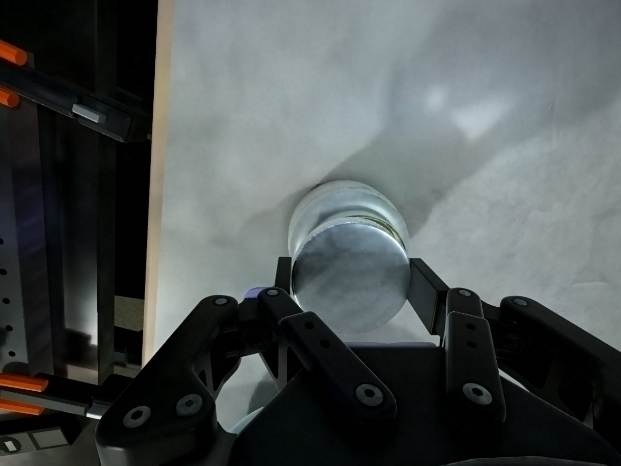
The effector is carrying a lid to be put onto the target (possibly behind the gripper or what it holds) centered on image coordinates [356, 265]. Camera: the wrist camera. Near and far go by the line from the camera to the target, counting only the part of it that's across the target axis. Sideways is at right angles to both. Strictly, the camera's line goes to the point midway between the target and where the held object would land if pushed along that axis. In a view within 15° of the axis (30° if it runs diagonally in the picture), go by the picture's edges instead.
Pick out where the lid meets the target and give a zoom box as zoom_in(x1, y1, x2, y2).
zoom_in(250, 190, 450, 390)
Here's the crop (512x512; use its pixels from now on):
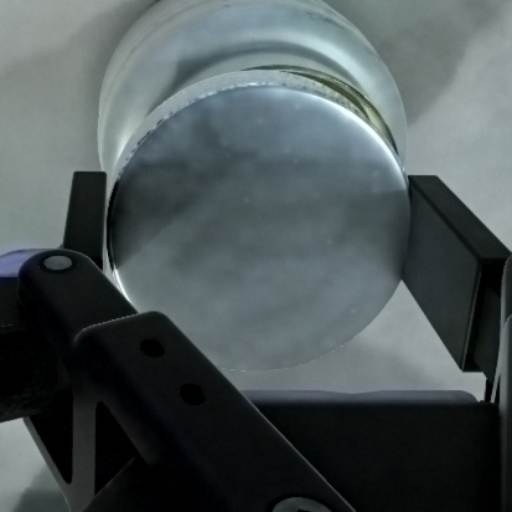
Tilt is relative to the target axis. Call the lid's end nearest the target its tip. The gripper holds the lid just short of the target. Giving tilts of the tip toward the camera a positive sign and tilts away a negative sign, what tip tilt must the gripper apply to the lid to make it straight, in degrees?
+3.9°
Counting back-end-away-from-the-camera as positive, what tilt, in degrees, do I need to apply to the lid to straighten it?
3.9 degrees
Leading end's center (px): [252, 212]
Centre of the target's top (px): [272, 192]
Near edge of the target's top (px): [225, 75]
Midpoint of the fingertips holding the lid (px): [254, 205]
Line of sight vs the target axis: 26.2°
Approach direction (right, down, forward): [-0.04, -0.31, 0.95]
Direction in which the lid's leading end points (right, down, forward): [-0.02, -0.25, 0.97]
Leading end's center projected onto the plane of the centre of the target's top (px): [249, 202]
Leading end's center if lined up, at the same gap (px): [276, 202]
